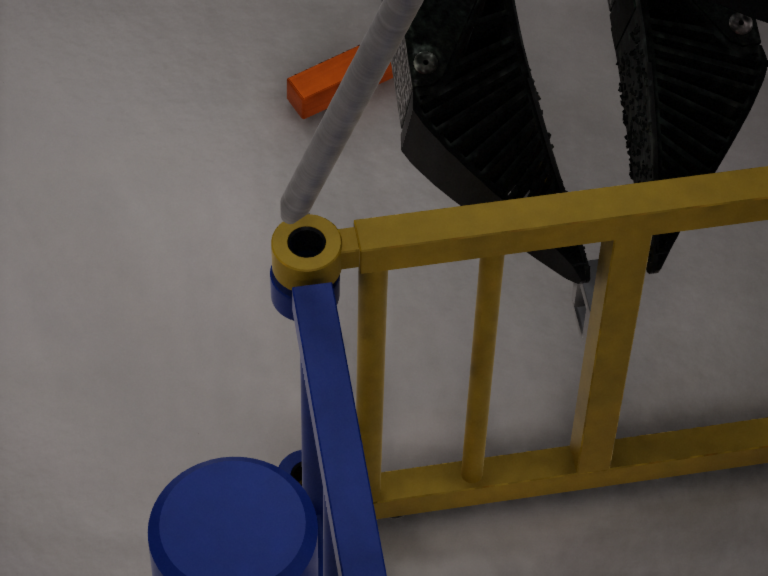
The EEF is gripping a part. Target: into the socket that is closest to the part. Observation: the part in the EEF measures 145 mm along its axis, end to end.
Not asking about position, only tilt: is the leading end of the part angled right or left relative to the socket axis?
Left
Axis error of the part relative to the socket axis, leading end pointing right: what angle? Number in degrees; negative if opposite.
-15
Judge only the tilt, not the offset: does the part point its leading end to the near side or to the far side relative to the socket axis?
Far side
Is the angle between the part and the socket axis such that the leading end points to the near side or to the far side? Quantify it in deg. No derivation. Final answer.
Far side, 7°
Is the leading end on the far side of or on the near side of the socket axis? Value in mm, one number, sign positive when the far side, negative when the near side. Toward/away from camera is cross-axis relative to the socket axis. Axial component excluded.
-2
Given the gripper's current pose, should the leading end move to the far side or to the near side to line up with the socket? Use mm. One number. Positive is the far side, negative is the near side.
2
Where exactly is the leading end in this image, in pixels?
(289, 216)
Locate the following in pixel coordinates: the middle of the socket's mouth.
(306, 241)
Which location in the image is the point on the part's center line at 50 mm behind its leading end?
(360, 81)
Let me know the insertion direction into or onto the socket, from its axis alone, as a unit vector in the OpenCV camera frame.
[-0.02, 0.57, 0.82]
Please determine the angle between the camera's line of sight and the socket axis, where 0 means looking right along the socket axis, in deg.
36°
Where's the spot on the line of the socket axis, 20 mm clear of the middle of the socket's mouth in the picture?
(305, 180)
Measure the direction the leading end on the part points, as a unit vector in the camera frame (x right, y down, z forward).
[-0.28, 0.45, 0.85]
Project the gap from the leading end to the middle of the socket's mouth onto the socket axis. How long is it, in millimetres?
11 mm
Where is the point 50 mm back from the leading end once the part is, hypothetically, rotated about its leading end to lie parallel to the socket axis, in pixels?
(285, 47)
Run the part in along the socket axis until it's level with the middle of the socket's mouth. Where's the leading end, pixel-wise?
(289, 251)
